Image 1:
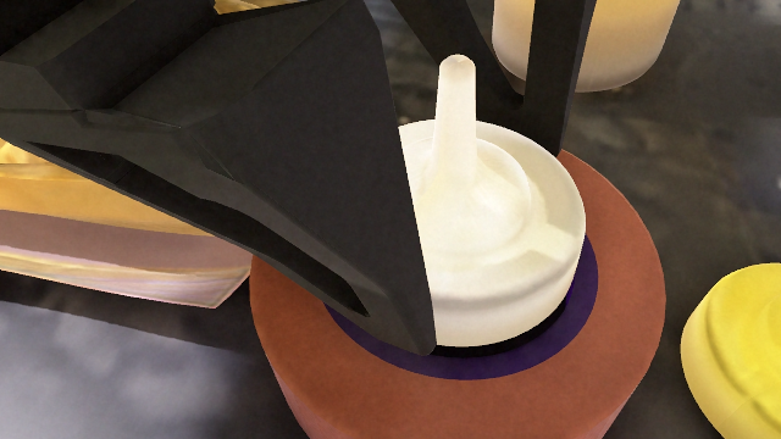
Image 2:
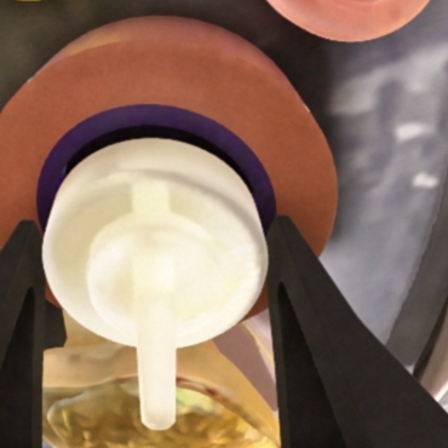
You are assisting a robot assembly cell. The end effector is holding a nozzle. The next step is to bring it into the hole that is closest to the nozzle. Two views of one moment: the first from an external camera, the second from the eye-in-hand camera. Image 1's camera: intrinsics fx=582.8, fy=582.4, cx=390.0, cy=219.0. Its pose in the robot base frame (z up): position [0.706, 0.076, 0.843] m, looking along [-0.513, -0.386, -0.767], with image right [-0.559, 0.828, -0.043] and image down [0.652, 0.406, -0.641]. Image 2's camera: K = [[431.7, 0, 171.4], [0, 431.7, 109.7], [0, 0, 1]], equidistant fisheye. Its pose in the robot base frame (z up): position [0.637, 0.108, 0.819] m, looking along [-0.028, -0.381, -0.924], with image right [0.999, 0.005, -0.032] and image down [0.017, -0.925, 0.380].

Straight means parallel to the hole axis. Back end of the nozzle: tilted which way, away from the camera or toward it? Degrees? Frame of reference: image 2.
Toward the camera, 2°
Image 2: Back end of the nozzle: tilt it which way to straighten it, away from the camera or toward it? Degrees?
Away from the camera, 2°
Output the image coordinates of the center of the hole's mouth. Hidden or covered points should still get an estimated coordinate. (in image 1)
(452, 253)
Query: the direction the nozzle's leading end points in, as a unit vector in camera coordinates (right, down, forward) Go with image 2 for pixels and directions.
[-0.04, -0.36, 0.93]
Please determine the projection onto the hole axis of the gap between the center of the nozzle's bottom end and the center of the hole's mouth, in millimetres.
4 mm
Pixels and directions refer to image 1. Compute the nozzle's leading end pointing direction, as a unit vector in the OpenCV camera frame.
[0.07, 0.58, 0.81]
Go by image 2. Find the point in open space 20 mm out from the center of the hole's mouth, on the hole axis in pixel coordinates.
(149, 276)
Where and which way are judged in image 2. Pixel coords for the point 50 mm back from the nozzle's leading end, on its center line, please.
(157, 404)
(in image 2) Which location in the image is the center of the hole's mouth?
(155, 224)
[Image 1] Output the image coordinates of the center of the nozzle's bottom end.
(451, 243)
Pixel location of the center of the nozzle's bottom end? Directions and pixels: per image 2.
(154, 234)
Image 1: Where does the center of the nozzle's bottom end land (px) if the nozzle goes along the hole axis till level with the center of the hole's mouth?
(451, 254)
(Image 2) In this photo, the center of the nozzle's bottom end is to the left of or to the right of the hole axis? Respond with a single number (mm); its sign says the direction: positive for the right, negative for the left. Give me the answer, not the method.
0
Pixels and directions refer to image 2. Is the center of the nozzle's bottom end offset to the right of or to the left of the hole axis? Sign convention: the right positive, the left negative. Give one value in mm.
0
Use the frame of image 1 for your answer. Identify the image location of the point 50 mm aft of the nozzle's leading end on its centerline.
(457, 81)
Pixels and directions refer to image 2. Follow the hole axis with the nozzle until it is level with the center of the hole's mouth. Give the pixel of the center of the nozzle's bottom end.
(156, 224)
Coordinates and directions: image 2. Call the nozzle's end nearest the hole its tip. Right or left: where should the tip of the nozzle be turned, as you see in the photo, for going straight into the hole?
right
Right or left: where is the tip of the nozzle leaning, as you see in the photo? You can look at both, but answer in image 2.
left
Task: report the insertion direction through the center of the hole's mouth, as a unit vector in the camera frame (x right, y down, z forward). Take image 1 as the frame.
[0.04, 0.64, 0.77]
